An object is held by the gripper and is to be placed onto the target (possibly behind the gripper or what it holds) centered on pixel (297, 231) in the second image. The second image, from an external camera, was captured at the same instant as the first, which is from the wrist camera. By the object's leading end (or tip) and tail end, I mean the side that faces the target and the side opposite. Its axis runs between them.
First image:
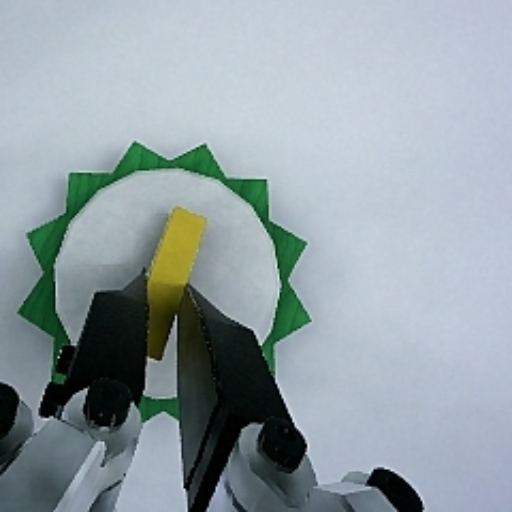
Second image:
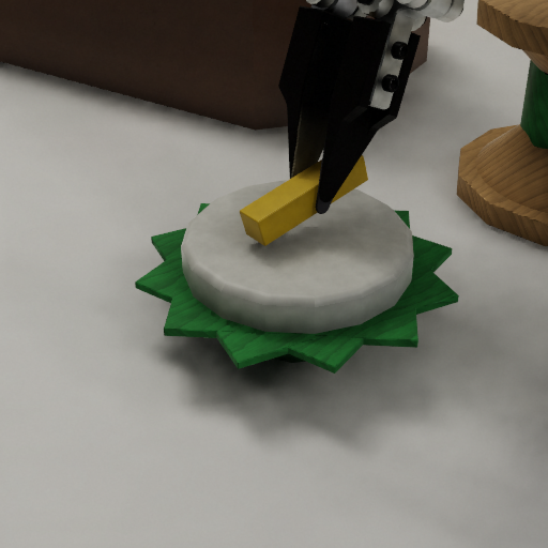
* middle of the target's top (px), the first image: (168, 275)
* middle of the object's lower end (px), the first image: (162, 283)
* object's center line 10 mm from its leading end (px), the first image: (169, 276)
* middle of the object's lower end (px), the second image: (308, 207)
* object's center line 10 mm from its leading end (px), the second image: (301, 182)
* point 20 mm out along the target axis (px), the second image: (298, 177)
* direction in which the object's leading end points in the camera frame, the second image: [0.23, 0.76, 0.60]
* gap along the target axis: 8 mm
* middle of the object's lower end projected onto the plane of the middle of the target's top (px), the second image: (308, 229)
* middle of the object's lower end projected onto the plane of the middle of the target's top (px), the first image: (161, 284)
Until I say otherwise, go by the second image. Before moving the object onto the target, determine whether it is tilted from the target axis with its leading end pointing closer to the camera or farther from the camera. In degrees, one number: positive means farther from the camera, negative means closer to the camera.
5
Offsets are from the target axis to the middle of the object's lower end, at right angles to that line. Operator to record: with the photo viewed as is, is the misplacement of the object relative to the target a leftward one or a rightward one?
Rightward
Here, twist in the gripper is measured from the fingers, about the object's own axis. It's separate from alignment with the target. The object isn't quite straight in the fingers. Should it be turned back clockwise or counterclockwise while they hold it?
It should be turned back counterclockwise, 8 degrees.
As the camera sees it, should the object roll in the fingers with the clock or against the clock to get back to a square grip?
against the clock
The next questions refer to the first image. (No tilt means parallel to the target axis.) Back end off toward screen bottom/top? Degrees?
Toward screen top, 11°
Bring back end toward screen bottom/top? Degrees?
Toward screen bottom, 11°
